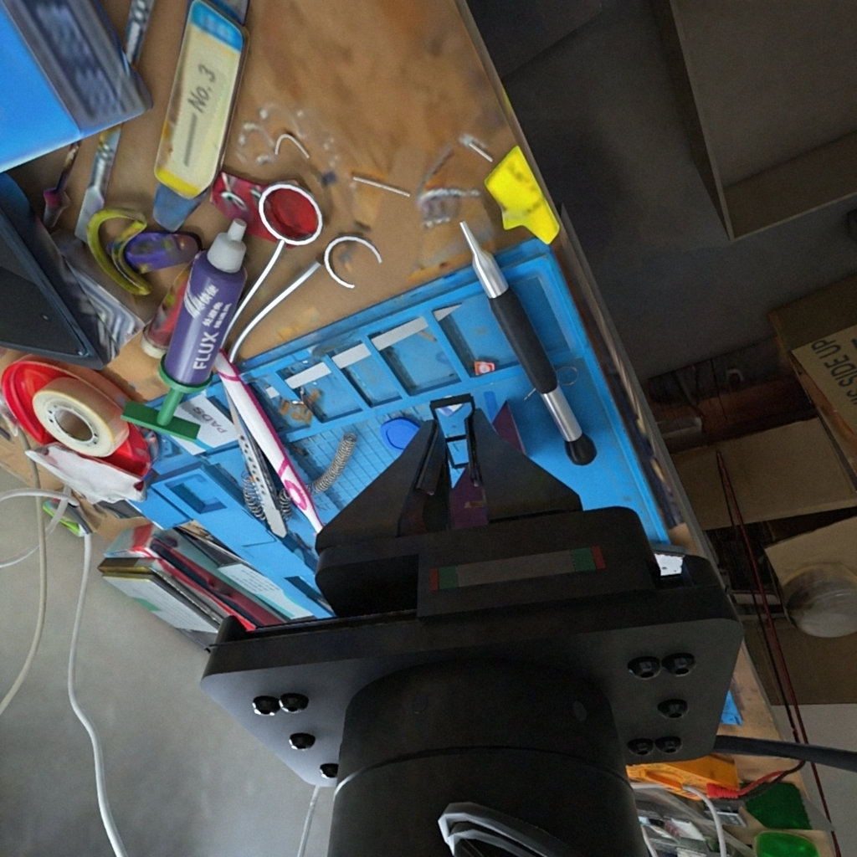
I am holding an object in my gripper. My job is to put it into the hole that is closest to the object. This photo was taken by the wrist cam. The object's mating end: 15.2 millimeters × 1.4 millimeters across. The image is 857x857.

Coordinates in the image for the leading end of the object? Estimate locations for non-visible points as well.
[470, 465]
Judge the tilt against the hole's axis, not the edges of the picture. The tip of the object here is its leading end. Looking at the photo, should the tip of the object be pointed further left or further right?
It should be pointed further right.
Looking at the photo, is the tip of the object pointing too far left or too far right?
It's pointing too far left.
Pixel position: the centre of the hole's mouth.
[487, 503]
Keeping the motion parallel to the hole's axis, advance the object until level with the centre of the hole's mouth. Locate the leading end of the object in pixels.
[484, 495]
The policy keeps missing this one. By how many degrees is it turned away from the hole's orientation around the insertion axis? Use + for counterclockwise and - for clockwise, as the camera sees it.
12.3°
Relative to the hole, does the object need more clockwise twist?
Yes.
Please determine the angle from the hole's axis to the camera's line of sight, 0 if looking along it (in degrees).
43.9 degrees
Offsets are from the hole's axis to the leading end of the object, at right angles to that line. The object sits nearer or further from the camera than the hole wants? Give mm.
Further, 4.5 mm.
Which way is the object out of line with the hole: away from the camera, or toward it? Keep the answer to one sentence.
It is out of line away from the camera.
